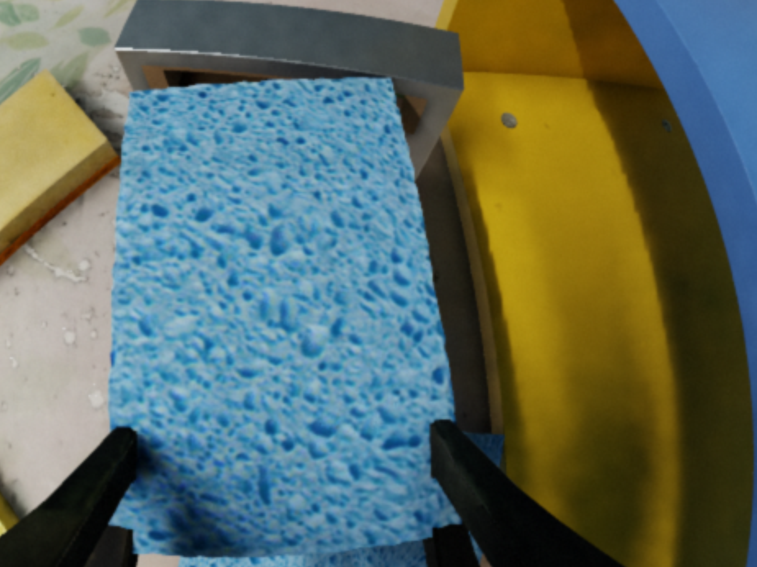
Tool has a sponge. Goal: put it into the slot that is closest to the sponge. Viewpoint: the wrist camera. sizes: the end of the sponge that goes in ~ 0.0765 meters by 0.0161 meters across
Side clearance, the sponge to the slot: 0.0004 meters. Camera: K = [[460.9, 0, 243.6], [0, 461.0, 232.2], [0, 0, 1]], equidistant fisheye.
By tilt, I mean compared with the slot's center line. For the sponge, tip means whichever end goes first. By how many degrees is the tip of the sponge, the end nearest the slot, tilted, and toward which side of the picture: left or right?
13° to the left
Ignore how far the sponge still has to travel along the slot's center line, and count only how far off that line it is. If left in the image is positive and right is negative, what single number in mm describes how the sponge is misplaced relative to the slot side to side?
+6.2 mm
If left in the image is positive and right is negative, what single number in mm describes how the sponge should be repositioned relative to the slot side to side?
-6.2 mm
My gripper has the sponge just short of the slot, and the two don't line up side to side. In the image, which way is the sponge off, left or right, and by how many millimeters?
Left, 6.2 mm
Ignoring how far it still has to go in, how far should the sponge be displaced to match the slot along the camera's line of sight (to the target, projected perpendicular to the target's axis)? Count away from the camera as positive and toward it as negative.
+9.2 mm
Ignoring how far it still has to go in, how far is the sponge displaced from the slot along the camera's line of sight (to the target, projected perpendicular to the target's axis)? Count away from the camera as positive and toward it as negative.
-9.2 mm
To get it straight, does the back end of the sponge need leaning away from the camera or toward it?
Away from the camera
